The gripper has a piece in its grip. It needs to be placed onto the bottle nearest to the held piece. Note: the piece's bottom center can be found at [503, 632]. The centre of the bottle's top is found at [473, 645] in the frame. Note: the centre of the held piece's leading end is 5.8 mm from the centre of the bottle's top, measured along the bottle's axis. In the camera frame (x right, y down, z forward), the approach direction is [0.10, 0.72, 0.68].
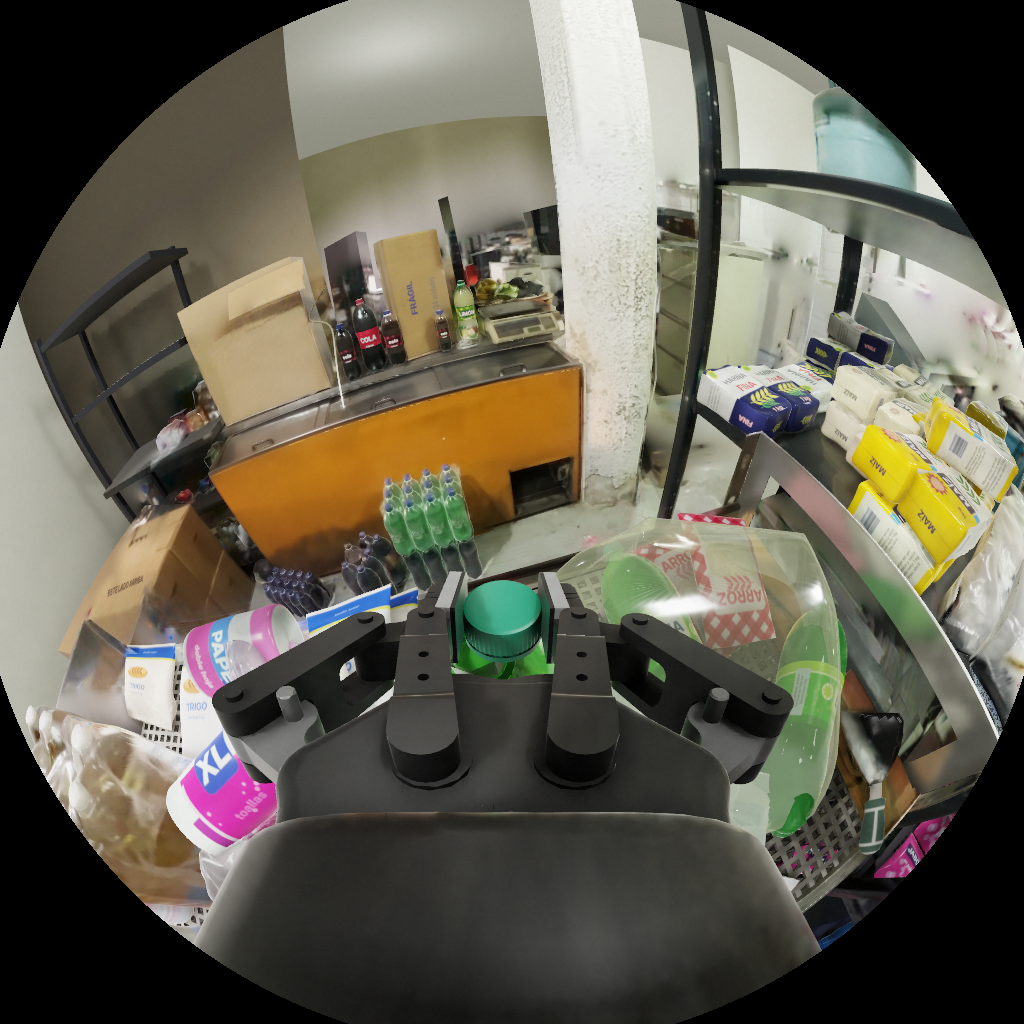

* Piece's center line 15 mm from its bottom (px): [502, 606]
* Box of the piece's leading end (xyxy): [464, 605, 541, 662]
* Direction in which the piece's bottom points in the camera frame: [0.01, 0.86, 0.51]
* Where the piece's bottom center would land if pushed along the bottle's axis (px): [504, 638]
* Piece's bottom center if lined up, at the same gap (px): [470, 639]
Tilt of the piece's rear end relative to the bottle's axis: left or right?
Right
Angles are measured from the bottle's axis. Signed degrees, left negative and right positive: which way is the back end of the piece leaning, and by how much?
+9°
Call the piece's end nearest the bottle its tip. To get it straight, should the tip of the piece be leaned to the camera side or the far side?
Lean it 10° to the far side.
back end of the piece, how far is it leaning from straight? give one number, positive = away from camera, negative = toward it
+10°
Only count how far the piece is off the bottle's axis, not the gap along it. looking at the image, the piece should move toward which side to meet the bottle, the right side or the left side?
the left side
